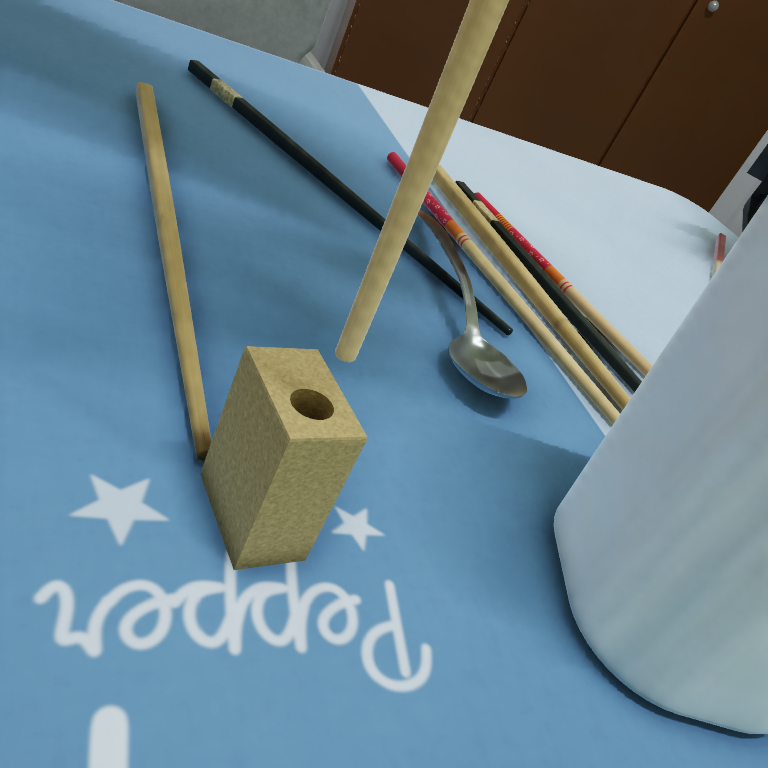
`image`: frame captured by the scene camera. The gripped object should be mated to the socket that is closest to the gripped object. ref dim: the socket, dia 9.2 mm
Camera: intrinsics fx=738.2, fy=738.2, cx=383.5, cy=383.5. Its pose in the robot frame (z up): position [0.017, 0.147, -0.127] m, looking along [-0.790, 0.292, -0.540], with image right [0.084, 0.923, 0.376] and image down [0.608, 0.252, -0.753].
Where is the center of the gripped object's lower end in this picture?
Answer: (344,356)
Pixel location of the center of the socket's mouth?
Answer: (312,404)
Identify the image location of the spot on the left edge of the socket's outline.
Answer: (290,394)
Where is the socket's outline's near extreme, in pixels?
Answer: (306,417)
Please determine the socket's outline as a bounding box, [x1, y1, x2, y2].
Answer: [290, 388, 333, 420]
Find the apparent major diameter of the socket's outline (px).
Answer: 47 px
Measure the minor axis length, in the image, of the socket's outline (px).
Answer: 27 px
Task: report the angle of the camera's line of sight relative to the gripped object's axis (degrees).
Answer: 57°
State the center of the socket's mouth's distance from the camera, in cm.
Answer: 14.7 cm
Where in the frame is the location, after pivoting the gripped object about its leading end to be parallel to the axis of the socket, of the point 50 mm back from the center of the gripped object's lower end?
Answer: (458,102)
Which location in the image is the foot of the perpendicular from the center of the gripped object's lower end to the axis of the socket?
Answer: (334,352)
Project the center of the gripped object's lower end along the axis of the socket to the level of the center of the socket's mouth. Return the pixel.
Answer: (321,408)
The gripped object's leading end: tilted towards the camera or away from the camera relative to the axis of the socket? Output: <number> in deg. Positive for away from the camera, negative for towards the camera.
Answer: 1
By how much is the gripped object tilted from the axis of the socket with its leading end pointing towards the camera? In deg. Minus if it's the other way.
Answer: -1
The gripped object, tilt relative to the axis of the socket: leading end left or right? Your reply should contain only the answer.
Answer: Right
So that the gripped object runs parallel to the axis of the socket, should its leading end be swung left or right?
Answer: Left
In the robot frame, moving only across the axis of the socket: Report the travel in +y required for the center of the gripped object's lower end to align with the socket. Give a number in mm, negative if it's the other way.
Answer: -1.9
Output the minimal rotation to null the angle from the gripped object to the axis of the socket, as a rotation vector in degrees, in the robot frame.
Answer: [-2, -1, 0]
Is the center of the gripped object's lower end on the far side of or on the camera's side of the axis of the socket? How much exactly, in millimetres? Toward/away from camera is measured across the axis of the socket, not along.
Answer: 0.0 mm
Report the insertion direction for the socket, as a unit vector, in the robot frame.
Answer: [0.00, 0.00, -1.00]
